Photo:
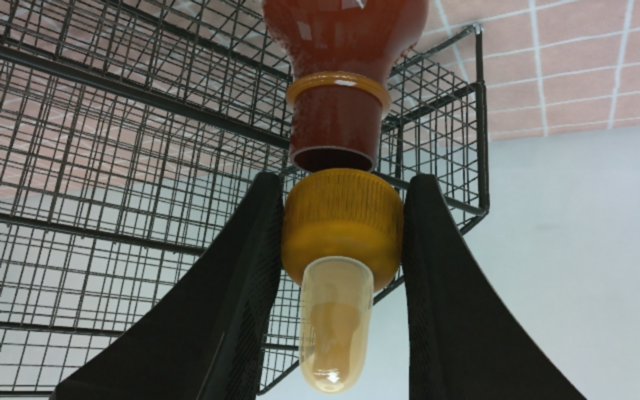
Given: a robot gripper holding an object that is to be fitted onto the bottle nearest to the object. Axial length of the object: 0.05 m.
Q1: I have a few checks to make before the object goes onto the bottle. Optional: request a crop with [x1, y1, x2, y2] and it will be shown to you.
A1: [150, 50, 500, 400]
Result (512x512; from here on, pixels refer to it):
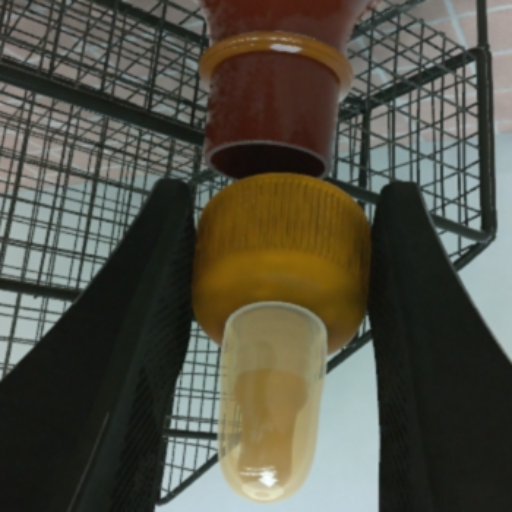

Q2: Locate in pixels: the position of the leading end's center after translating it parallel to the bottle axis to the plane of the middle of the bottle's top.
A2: (288, 175)

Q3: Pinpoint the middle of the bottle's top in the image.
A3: (267, 165)

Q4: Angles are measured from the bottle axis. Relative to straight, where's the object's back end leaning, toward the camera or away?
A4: It's leaning toward the camera.

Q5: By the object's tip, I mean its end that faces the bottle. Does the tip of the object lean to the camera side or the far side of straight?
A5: It leans to the far side, by 27.6°.

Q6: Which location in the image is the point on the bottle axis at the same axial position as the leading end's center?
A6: (262, 226)

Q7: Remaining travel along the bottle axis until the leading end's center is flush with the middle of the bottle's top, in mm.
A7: 12 mm

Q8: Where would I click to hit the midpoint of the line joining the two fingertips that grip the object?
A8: (284, 222)

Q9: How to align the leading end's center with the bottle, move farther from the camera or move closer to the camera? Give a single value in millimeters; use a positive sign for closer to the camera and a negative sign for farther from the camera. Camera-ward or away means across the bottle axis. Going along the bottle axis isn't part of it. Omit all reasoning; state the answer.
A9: 5

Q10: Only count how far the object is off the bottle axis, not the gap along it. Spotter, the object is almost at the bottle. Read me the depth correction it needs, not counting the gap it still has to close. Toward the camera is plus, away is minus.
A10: +5 mm

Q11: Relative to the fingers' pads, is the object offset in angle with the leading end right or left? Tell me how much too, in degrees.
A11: 0.4° left

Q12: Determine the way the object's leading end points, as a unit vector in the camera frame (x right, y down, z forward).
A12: [0.09, -0.72, 0.69]

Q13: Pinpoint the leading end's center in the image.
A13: (283, 234)

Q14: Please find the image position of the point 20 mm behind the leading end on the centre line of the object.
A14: (277, 322)

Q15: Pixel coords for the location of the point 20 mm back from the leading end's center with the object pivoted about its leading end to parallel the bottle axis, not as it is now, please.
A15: (276, 341)
